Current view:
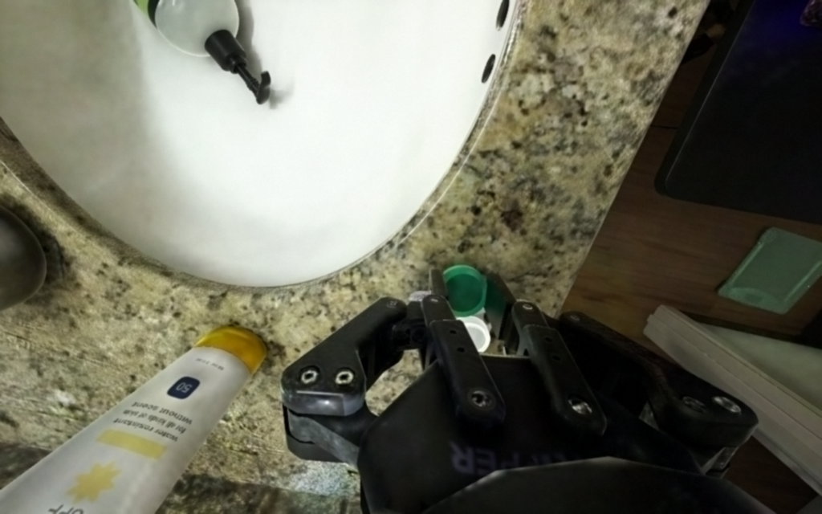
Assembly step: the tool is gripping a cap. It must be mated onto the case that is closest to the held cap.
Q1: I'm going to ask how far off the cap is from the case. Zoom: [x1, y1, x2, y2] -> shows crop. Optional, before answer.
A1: [390, 210, 520, 340]
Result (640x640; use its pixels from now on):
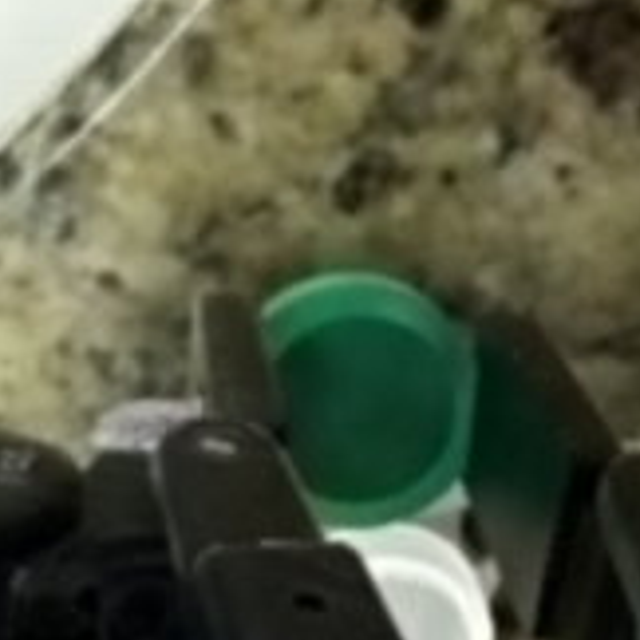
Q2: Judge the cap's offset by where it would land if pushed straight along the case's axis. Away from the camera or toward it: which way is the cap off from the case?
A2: toward
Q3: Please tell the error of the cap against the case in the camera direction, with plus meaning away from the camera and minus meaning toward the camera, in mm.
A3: -18.6 mm
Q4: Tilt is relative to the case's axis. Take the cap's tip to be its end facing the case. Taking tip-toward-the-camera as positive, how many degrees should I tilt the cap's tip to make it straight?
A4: 12 degrees
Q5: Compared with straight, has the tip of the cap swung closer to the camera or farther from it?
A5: farther
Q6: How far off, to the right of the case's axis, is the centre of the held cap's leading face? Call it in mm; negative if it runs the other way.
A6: -7.3
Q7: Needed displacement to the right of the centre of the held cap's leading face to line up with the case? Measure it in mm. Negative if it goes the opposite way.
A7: +7.3
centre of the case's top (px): (420,441)
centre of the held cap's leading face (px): (345,390)
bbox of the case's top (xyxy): [324, 356, 517, 523]
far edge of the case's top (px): (444,520)
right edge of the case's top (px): (515,414)
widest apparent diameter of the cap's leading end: 243 px
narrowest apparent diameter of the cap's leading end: 233 px
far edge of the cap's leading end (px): (383,500)
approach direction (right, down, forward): [0.03, -0.37, 0.93]
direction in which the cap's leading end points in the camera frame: [0.01, -0.15, 0.99]
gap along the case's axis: 13.5 mm
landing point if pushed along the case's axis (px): (332,343)
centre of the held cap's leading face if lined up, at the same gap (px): (439,494)
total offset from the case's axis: 20.0 mm
